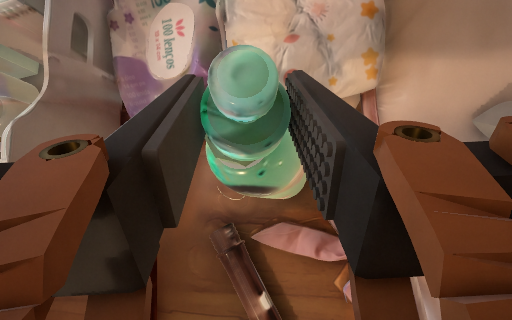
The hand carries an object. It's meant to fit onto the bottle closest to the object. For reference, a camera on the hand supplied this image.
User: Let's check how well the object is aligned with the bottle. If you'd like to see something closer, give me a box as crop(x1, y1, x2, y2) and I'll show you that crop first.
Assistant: crop(100, 10, 310, 220)
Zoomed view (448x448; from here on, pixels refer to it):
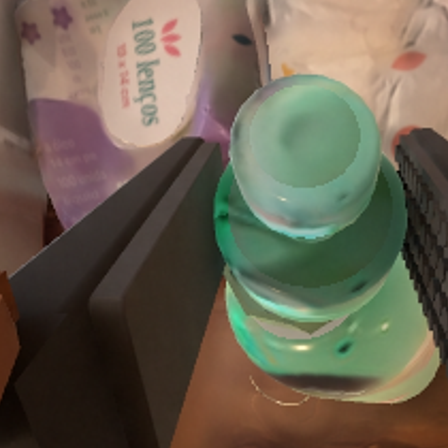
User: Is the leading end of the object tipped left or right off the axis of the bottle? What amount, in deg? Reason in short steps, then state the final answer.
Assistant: Leading end at (312, 240)
30 mm back along its center line: (308, 176)
If it were straight, that would be at (257, 179)
The difference has a component of 48.4 px right
At about 6.54 px/mm, that's 48.4 / 6.54 = 7.4 mm
Its rear end leans asin(7.4 / 30) = 14° that way, so its leading end points left
Answer: left, 14°
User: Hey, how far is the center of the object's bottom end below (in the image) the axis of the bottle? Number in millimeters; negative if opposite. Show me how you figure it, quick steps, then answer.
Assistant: Leading end at (312, 240), bottle at (284, 259)
Gap along the axis ≈ 4.9 mm
Pushed straight on, it lands at (318, 247)
Its miss has a component of 10.0 px up in the image
Scale that way ≈ 4.6 px/mm
Offset = 10.0 / 4.6 = 2.2 mm
Answer: -2.2
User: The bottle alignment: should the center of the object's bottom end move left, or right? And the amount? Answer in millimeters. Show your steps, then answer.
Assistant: Leading end at (312, 240), bottle at (284, 259)
Gap along the axis ≈ 4.9 mm
Pushed straight on, it lands at (318, 247)
Its miss has a component of 34.9 px right
Scale that way ≈ 4.58 px/mm
Offset = 34.9 / 4.58 = 7.6 mm
Answer: left, 7.6 mm
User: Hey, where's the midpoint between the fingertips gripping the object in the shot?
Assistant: (310, 191)
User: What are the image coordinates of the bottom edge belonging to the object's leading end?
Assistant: (312, 322)
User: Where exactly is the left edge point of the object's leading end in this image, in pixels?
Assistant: (228, 239)
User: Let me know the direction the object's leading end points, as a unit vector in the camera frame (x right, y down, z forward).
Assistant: [-0.01, 0.16, 0.99]
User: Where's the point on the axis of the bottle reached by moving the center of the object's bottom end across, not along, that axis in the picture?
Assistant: (276, 253)
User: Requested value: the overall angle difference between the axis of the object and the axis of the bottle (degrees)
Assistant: 14°
